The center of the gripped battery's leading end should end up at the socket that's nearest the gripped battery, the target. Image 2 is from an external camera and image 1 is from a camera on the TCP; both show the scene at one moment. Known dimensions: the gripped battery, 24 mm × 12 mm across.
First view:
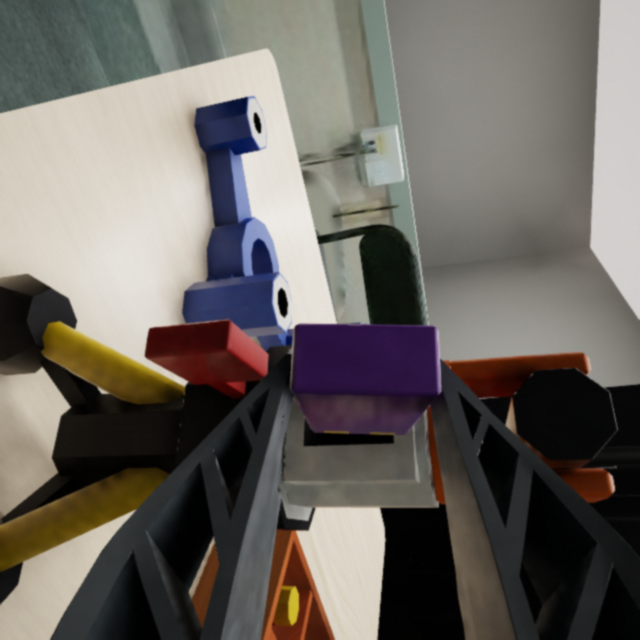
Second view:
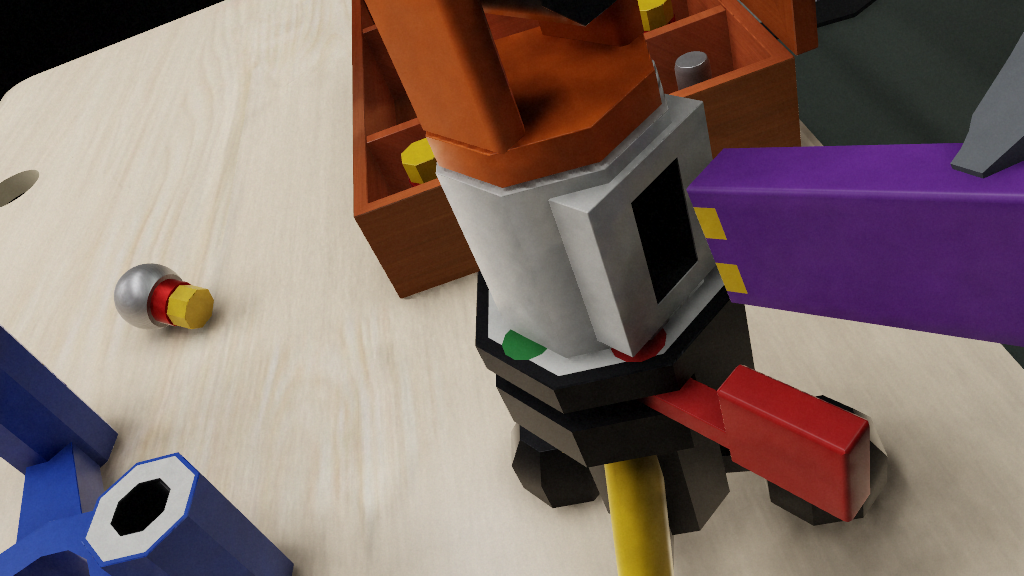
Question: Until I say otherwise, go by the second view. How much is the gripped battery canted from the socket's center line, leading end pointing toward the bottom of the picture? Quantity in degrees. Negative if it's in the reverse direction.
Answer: 11
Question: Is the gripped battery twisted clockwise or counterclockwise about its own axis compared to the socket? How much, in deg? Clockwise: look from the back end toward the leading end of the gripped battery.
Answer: clockwise, 2 deg
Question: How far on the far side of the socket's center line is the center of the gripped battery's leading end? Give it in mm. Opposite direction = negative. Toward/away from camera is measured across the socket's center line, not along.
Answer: -4.5
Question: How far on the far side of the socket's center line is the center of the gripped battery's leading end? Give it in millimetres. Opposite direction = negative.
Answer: -4.5
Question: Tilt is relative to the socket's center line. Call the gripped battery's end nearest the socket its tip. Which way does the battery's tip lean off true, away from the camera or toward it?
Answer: Away
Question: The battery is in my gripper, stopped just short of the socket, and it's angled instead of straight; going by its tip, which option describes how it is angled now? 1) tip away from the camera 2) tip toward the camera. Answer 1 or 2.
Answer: 1
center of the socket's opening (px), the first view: [347, 420]
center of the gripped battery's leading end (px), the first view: [359, 410]
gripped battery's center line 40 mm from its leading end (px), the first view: [363, 371]
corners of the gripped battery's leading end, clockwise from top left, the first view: [312, 385], [407, 387], [408, 435], [310, 433]
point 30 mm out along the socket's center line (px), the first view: [316, 393]
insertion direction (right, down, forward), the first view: [0.28, 0.38, 0.88]
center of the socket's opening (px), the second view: [667, 234]
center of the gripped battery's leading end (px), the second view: [725, 227]
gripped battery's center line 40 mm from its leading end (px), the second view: [992, 245]
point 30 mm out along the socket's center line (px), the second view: [824, 287]
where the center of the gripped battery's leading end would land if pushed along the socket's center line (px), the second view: [662, 207]
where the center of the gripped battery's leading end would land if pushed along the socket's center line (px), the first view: [369, 420]
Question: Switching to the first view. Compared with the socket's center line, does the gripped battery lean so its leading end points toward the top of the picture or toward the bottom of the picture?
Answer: up
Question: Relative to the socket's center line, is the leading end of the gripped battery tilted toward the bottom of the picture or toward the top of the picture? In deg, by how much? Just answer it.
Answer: up, 3 deg
